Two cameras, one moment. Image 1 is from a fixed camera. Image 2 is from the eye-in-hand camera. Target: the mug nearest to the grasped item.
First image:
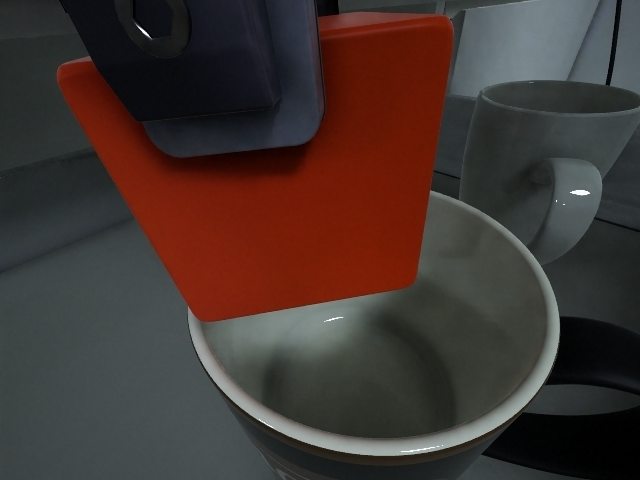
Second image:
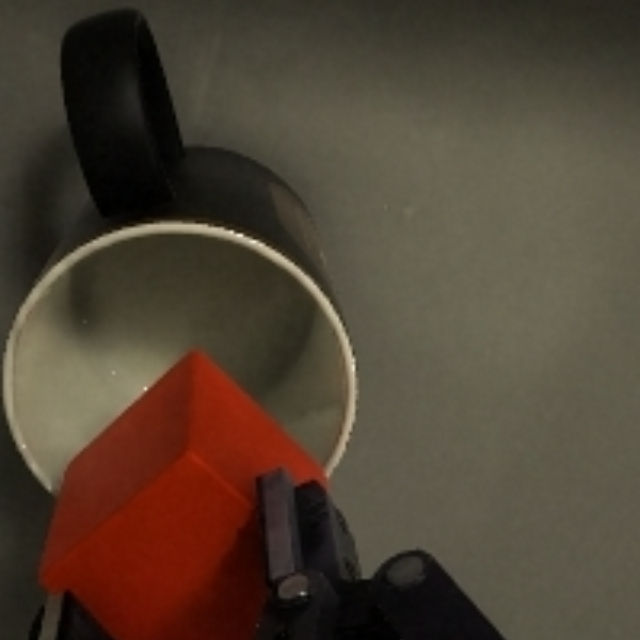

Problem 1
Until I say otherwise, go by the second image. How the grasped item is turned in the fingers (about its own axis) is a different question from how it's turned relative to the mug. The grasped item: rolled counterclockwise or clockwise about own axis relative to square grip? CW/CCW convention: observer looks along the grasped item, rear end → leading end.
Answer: counterclockwise

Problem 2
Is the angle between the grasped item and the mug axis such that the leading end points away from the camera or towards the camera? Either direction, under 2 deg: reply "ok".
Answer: ok

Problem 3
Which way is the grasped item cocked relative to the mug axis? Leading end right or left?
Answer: left

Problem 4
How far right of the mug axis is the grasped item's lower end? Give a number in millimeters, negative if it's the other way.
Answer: 6.7

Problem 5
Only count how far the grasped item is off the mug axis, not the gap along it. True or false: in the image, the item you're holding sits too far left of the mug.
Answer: False

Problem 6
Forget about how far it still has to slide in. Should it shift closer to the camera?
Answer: Yes
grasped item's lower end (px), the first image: [299, 240]
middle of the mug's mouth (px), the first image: [359, 256]
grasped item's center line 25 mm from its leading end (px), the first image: [284, 158]
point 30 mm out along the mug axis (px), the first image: [363, 150]
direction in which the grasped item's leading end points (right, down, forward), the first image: [0.10, 0.77, 0.63]
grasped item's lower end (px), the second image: [195, 467]
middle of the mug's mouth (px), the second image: [177, 405]
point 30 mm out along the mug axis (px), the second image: [168, 464]
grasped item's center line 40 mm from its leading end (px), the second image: [192, 560]
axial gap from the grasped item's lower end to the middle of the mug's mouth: 1.7 mm
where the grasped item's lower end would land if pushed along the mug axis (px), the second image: [196, 464]
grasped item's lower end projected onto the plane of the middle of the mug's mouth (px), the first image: [299, 245]
